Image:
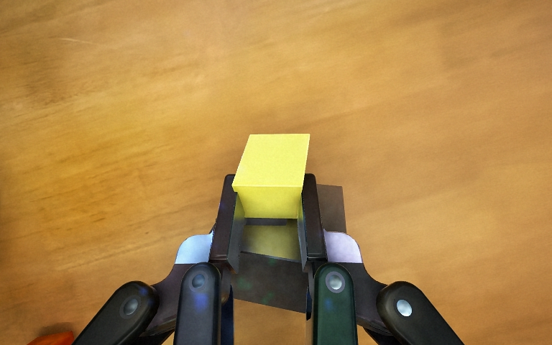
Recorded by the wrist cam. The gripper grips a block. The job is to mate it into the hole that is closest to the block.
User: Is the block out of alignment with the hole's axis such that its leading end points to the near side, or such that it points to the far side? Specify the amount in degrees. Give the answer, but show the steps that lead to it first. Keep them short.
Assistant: If it were straight, the block would be seen about 51° from end-on
It's seen about 28° from end-on
Its tail end leans 51 - 28 = 23° to the near side, so its leading end points to the far side
Answer: far side, 23 deg
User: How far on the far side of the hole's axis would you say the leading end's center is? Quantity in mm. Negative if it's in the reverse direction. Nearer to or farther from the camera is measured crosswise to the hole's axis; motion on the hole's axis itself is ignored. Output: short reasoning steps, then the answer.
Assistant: Leading end at (275, 194), hole at (264, 205)
Gap along the axis ≈ 7.4 mm
Pushed straight in, it lands at (276, 204)
Its miss has a component of 0.2 px to the far side
Scale that way ≈ 1.17 px/mm
Offset = 0.2 / 1.17 = 0.2 mm
Answer: +0.2
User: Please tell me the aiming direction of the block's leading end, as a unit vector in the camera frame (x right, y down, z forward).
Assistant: [0.03, 0.56, 0.83]
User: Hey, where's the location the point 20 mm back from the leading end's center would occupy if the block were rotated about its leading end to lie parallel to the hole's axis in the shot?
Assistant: (274, 163)
